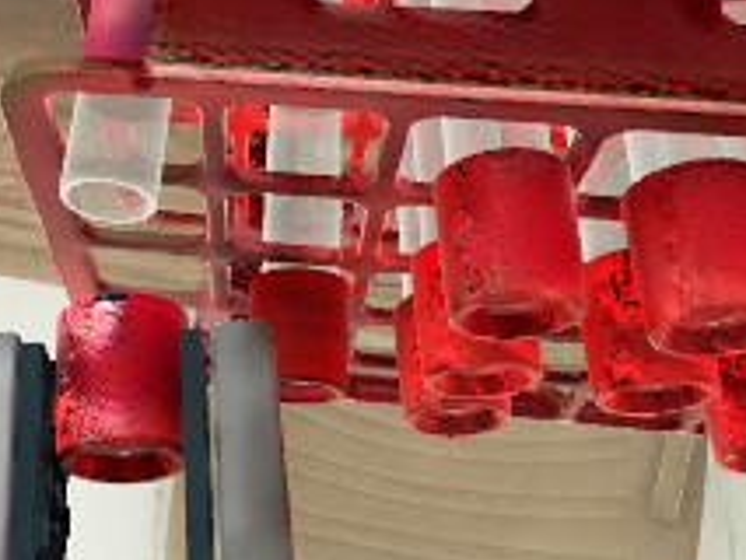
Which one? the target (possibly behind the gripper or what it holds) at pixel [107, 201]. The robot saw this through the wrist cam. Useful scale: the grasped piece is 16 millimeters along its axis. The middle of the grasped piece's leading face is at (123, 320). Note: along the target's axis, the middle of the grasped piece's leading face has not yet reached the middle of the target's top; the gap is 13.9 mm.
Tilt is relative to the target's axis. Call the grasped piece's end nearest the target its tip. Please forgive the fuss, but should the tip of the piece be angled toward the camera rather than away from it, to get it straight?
Yes
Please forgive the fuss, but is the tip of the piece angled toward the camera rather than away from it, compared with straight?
No
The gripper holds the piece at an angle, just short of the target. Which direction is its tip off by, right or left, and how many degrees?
Left, 8 degrees
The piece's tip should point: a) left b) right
b
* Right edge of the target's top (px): (157, 209)
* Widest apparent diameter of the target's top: 100 px
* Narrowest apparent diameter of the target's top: 44 px
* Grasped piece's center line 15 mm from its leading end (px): (123, 452)
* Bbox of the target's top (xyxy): [58, 177, 157, 224]
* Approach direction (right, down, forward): [0.13, -0.91, 0.40]
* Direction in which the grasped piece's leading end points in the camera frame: [-0.01, -0.88, 0.47]
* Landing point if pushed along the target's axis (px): (140, 207)
